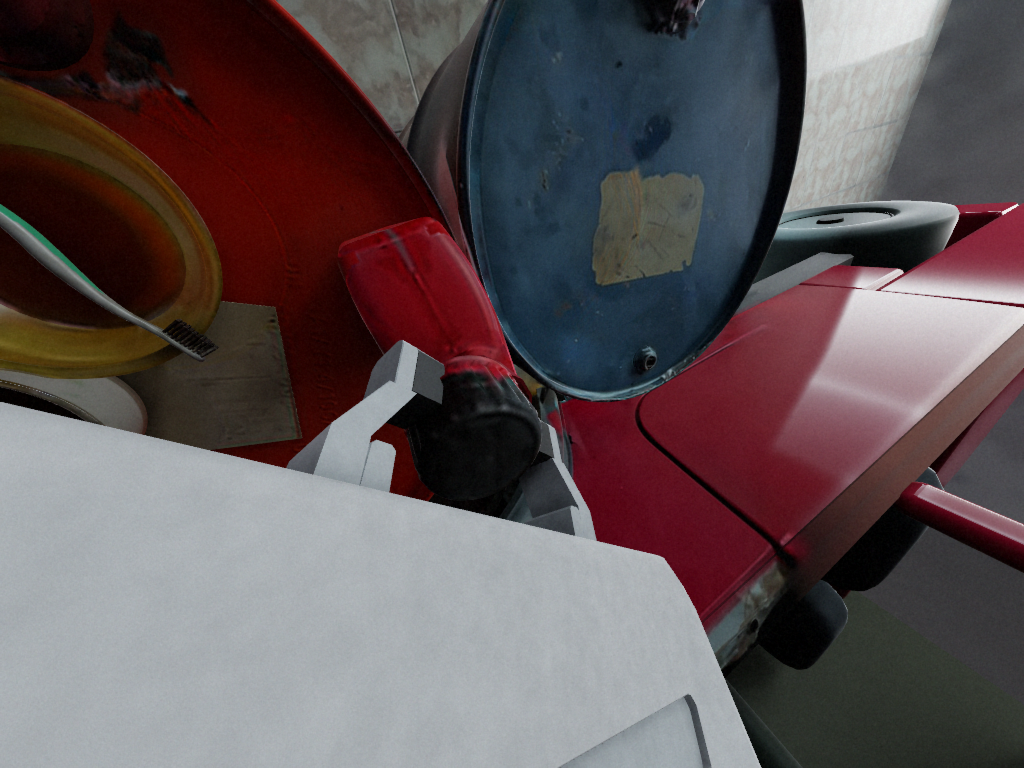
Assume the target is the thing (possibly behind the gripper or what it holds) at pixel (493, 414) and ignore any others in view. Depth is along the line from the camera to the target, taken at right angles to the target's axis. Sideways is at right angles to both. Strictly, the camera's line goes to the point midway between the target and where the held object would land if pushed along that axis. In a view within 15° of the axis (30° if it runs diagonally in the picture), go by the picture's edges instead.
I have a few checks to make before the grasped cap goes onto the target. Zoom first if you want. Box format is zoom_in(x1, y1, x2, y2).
zoom_in(290, 280, 610, 600)
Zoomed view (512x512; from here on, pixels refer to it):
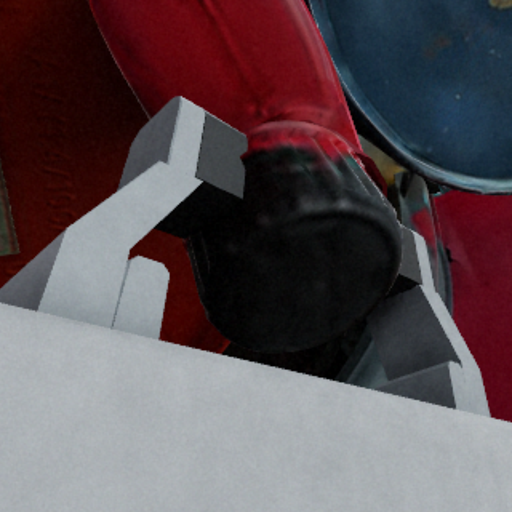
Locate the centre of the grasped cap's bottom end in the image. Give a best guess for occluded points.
(277, 206)
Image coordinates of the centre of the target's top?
(325, 215)
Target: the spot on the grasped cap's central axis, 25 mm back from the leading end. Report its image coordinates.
(311, 275)
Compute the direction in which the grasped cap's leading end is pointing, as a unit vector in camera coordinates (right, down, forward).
[-0.39, -0.48, 0.79]
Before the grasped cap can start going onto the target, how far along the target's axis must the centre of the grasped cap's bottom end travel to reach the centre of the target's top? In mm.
4.6 mm
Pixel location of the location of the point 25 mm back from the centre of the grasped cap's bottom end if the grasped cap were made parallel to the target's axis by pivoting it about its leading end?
(319, 264)
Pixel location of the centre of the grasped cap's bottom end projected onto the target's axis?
(332, 223)
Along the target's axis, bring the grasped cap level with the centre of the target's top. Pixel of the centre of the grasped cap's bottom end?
(271, 198)
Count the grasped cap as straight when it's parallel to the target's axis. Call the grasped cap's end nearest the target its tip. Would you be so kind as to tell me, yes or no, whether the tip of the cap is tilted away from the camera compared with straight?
No
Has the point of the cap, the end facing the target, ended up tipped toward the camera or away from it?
Toward the camera
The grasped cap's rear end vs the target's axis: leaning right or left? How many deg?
left, 6°
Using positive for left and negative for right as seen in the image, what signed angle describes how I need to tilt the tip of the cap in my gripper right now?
6°
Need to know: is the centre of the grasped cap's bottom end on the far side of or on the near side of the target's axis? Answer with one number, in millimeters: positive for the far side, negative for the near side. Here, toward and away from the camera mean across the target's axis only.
-14.7
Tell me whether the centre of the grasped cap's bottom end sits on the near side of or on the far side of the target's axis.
near side
